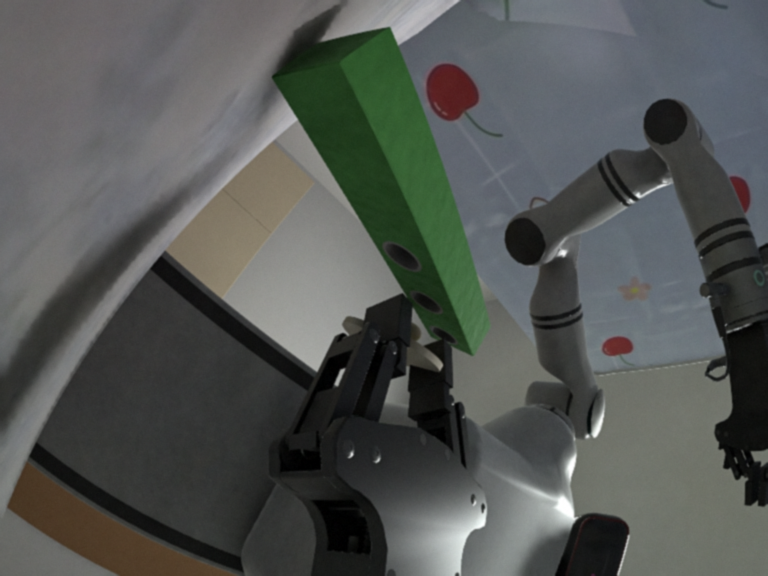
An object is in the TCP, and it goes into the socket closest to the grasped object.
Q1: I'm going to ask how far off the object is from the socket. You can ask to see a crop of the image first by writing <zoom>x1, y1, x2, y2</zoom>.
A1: <zoom>370, 270, 470, 370</zoom>
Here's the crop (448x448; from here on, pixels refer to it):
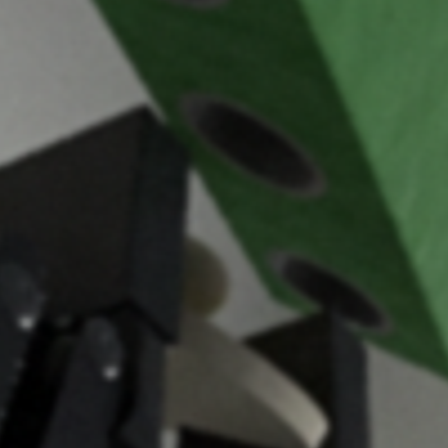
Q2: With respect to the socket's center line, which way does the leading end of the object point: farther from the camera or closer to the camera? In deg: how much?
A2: Farther, 4 degrees
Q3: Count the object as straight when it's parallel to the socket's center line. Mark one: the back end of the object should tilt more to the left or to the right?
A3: left
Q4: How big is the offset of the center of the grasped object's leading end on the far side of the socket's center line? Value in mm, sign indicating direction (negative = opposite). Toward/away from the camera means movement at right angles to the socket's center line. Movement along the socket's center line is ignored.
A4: -0.1
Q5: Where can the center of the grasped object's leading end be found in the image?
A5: [187, 241]
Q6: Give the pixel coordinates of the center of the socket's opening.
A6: [251, 146]
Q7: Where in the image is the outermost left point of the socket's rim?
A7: [189, 105]
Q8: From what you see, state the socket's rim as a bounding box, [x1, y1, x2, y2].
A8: [188, 100, 315, 190]
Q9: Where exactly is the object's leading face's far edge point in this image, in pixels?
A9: [178, 256]
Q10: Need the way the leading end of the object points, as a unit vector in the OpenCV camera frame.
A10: [0.49, -0.79, 0.37]
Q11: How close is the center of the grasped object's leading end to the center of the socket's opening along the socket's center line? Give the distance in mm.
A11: 12.1 mm
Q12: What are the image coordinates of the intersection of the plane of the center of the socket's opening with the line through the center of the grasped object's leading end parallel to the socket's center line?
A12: [250, 145]
